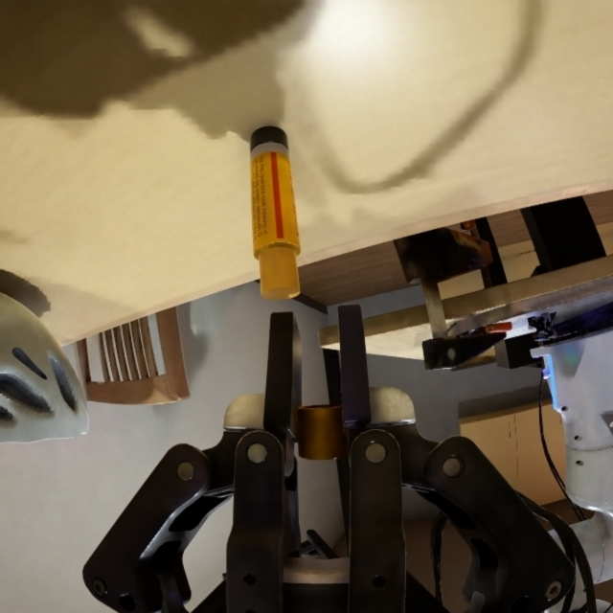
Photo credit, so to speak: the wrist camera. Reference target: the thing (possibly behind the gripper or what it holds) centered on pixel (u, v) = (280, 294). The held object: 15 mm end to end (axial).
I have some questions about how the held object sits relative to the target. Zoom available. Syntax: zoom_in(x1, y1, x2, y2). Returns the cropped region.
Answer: zoom_in(190, 240, 420, 470)
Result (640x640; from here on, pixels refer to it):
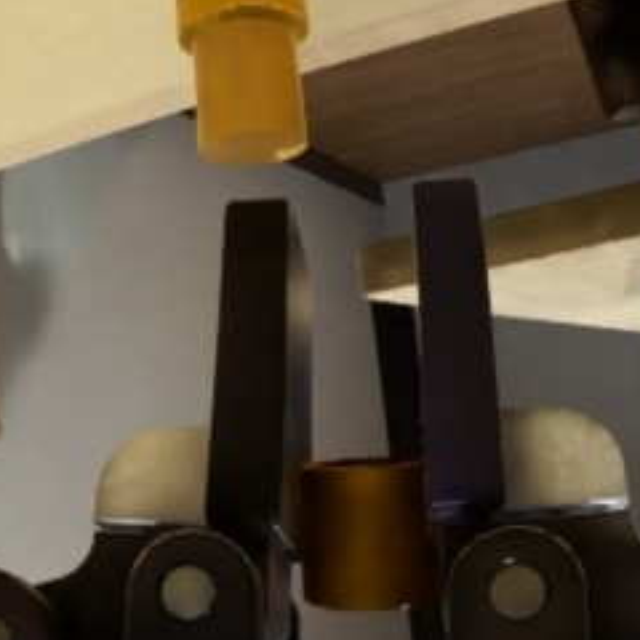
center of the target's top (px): (253, 149)

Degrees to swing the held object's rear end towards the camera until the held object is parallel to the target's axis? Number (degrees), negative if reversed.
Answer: 0
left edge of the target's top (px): (200, 155)
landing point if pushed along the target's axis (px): (331, 162)

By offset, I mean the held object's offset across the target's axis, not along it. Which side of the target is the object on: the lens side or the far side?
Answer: the far side

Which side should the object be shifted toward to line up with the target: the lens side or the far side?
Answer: the lens side

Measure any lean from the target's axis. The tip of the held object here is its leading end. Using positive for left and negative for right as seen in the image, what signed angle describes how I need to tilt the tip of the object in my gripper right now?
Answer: 4°

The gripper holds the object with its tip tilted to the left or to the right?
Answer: The tip is tilted to the right.
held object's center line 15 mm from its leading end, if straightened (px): (382, 593)

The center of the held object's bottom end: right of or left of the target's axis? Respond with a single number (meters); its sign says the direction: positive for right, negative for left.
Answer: 0.0084

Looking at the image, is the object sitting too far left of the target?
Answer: No
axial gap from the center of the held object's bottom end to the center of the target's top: 0.0342 m
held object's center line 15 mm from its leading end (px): (373, 593)
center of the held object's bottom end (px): (367, 461)
